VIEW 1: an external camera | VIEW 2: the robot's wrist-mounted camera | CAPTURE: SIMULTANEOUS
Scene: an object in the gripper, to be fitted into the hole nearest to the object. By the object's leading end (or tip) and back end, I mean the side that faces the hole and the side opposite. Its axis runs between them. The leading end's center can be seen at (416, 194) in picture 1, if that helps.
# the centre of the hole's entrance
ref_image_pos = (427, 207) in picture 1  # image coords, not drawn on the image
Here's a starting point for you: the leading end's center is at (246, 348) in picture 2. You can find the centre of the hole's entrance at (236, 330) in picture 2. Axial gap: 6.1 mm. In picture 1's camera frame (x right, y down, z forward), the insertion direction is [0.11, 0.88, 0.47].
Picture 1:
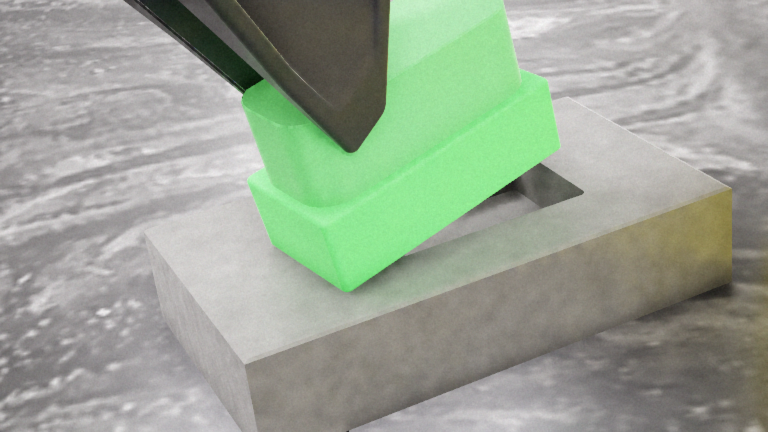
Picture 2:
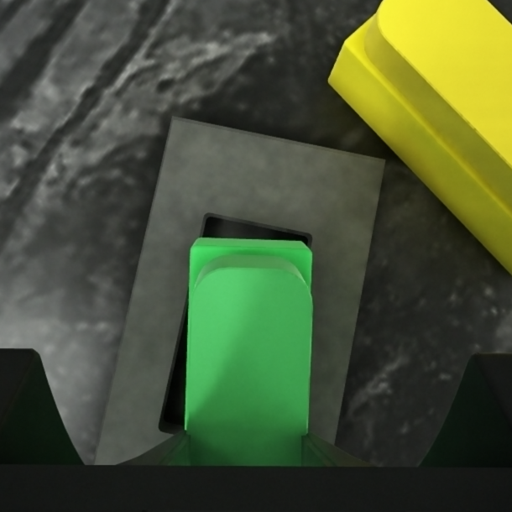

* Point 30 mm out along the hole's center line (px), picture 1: (413, 88)
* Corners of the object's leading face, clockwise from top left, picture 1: (269, 243), (476, 109), (563, 146), (347, 294)
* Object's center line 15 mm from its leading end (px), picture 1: (400, 140)
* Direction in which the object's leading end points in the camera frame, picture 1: [0.25, 0.79, 0.55]
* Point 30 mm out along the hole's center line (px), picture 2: (236, 340)
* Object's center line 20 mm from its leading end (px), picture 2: (247, 370)
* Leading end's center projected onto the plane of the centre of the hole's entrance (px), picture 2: (246, 345)
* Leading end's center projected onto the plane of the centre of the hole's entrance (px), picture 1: (419, 218)
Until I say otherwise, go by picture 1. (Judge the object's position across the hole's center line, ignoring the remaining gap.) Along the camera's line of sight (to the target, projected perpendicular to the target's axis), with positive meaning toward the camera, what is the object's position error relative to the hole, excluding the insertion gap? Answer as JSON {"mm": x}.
{"mm": 5}
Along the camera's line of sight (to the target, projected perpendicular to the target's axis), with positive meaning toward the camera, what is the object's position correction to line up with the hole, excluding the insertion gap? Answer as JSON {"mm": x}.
{"mm": -5}
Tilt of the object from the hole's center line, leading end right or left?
Right
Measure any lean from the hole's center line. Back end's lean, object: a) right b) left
b
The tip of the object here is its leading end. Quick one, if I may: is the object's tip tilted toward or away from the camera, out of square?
Away
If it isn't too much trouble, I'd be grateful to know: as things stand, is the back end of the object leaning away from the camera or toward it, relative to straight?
Toward
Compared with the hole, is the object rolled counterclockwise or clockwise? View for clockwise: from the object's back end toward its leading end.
Counterclockwise
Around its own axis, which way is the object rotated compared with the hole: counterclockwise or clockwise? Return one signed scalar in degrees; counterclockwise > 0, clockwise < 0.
10
